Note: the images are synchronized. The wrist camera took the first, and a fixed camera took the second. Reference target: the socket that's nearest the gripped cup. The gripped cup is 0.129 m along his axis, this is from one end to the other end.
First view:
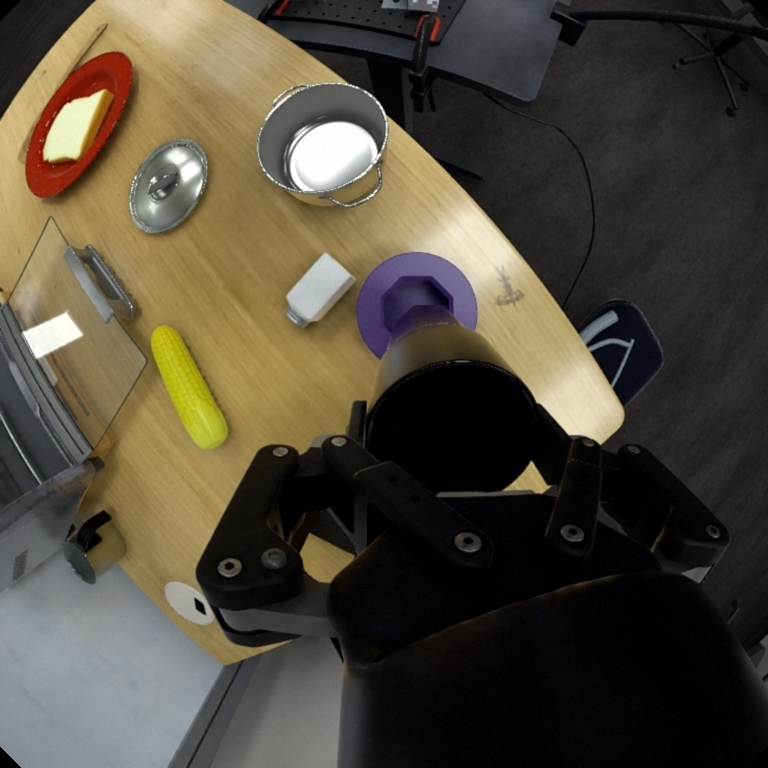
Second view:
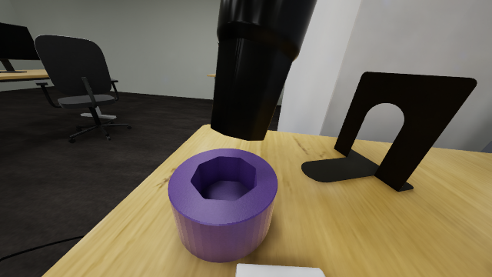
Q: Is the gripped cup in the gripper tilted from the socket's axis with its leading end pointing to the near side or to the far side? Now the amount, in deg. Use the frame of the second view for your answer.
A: 13 deg to the near side
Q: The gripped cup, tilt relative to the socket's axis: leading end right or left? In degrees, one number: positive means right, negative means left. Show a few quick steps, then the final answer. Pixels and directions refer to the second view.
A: Leading end at [237, 132]
50 mm back along its center line: [250, 79]
If it were straight, that would be at [239, 77]
The difference has a component of 11.3 px right
At about 1.16 px/mm, that's 11.3 / 1.16 = 9.7 mm
Its top leans asin(9.7 / 50) = 11° that way, so its leading end points left
Answer: -11
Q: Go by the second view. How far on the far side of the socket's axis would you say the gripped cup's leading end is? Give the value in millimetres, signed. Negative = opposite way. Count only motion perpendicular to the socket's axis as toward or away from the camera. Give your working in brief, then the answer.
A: Leading end at [237, 132], socket at [225, 174]
Gap along the axis ≈ 36.8 mm
Pushed straight in, it lands at [236, 163]
Its miss has a component of 11.0 px to the far side
Scale that way ≈ 0.62 px/mm
Offset = 11.0 / 0.62 = 17.7 mm
Answer: 17.7
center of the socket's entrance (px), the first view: [417, 312]
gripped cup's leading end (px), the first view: [427, 338]
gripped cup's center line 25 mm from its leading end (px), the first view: [431, 350]
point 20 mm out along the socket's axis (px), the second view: [225, 157]
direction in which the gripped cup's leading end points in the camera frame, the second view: [-0.23, 0.95, 0.22]
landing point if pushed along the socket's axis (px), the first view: [425, 335]
